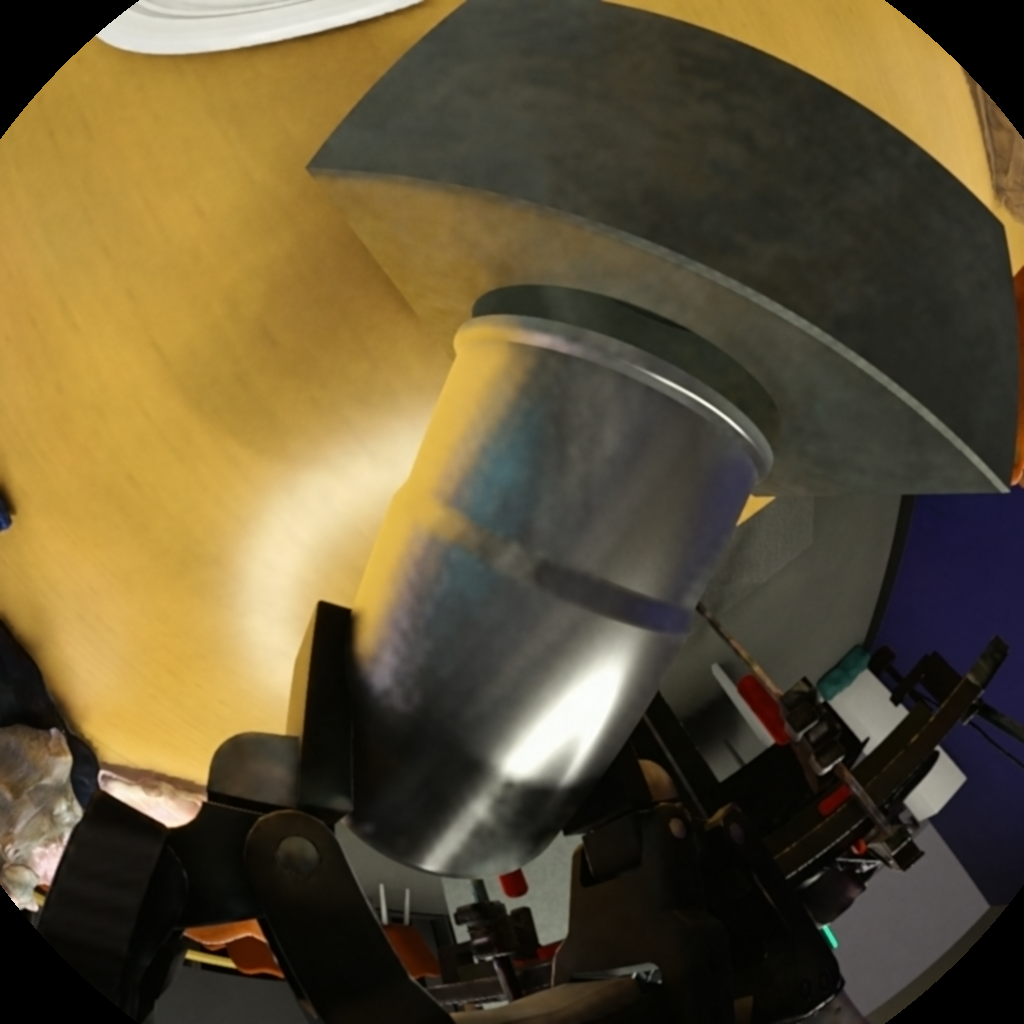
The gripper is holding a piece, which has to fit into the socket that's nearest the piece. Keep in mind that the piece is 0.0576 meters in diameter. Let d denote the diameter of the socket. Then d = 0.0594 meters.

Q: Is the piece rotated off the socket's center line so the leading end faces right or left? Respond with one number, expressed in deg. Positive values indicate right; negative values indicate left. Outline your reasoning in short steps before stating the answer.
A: Leading end at (612, 405)
50 mm back along its center line: (495, 661)
If it were straight, that would be at (498, 664)
The difference has a component of 3.7 px left
At about 5.53 px/mm, that's 3.7 / 5.53 = 0.7 mm
Its back end leans asin(0.7 / 50) = 1° that way, so its leading end points right
Answer: +1
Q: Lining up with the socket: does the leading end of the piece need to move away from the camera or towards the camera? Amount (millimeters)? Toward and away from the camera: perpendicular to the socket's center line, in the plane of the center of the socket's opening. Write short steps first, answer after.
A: Leading end at (612, 405), socket at (622, 381)
Gap along the axis ≈ 5.7 mm
Pushed straight in, it lands at (623, 376)
Its miss has a component of 4.9 px towards the camera
Scale that way ≈ 1.74 px/mm
Offset = 4.9 / 1.74 = 2.8 mm
Answer: away, 2.8 mm
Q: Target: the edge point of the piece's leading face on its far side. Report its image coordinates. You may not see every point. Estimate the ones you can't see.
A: (600, 432)
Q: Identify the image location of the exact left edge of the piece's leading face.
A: (464, 346)
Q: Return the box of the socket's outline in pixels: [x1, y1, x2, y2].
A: [471, 284, 782, 451]
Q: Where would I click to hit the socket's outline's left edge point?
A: (475, 326)
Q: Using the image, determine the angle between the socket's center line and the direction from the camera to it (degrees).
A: 72 deg
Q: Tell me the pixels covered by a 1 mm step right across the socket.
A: 5.5
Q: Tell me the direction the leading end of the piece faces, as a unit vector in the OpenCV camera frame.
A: [0.41, -0.91, -0.07]
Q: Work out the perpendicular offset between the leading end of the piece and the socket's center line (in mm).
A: 2.8 mm
